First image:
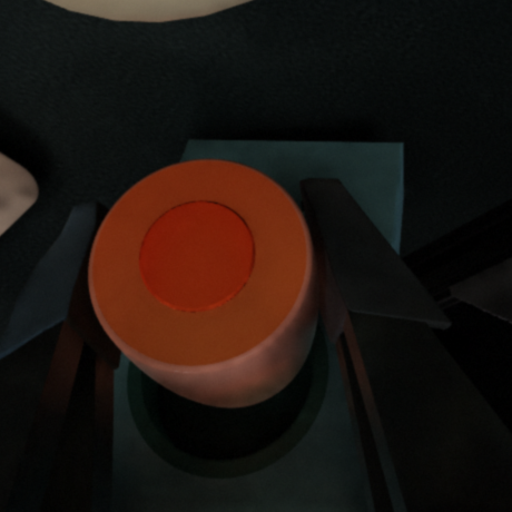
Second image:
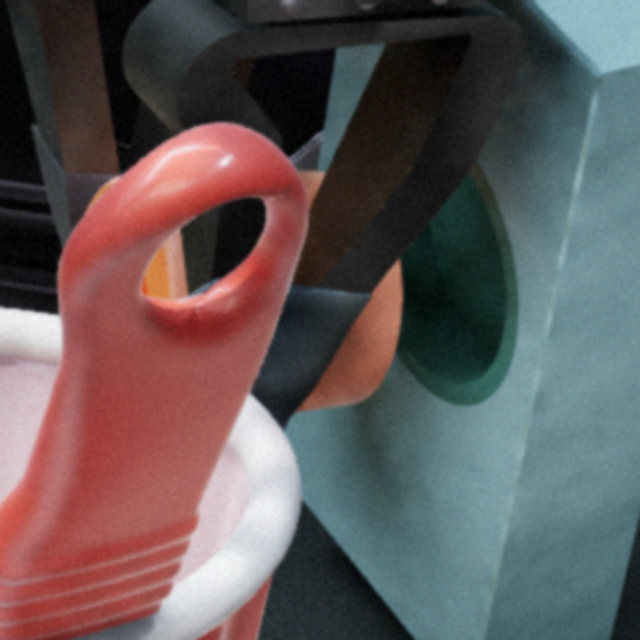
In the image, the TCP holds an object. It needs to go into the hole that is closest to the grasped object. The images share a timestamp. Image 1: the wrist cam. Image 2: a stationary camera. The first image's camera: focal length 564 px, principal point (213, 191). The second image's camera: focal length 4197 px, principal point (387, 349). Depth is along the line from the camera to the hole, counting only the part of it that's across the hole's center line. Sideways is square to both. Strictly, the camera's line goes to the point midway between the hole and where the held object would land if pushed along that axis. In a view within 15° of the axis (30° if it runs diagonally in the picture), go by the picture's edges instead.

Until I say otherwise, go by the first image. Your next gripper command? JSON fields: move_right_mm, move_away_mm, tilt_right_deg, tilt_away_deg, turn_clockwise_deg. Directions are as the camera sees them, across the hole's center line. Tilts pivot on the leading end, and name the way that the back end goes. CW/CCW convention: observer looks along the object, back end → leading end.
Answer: {"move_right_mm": -6.3, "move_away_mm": -1.8, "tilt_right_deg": 0, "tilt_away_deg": 12, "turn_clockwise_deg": 0}
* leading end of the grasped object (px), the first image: (231, 321)
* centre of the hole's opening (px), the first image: (224, 364)
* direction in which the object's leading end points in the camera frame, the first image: [0.17, 0.47, 0.87]
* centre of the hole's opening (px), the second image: (433, 256)
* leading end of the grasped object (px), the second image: (349, 289)
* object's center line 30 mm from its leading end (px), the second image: (177, 294)
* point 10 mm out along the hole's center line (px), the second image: (379, 270)
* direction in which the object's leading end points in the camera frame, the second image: [0.88, -0.03, 0.48]
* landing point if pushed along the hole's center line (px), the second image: (417, 271)
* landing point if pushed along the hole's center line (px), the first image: (243, 344)

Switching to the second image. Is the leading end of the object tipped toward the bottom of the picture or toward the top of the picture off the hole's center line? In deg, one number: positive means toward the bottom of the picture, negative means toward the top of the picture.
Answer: 12

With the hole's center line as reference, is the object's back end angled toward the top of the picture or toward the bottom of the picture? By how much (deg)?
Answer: up, 12 degrees
